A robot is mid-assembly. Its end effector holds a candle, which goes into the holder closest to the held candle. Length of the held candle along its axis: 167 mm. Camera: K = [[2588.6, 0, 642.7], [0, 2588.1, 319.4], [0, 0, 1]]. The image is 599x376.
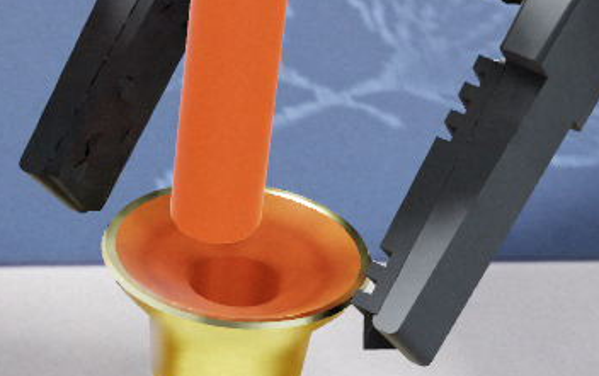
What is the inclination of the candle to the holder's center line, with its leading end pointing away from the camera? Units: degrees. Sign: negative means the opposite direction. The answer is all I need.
3.4

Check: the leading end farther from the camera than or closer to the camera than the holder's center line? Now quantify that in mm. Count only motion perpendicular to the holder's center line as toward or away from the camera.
3.5 mm closer

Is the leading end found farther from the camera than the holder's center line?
No
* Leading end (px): (215,220)
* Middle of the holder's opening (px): (238,249)
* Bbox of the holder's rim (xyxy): [120, 188, 355, 314]
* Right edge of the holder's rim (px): (356,261)
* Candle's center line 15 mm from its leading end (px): (225,122)
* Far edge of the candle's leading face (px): (217,194)
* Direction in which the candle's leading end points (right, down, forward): [-0.18, 0.79, 0.58]
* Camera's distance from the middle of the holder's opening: 34.3 cm
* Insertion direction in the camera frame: [-0.17, 0.83, 0.53]
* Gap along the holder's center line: 6.2 mm
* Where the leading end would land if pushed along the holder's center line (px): (210,260)
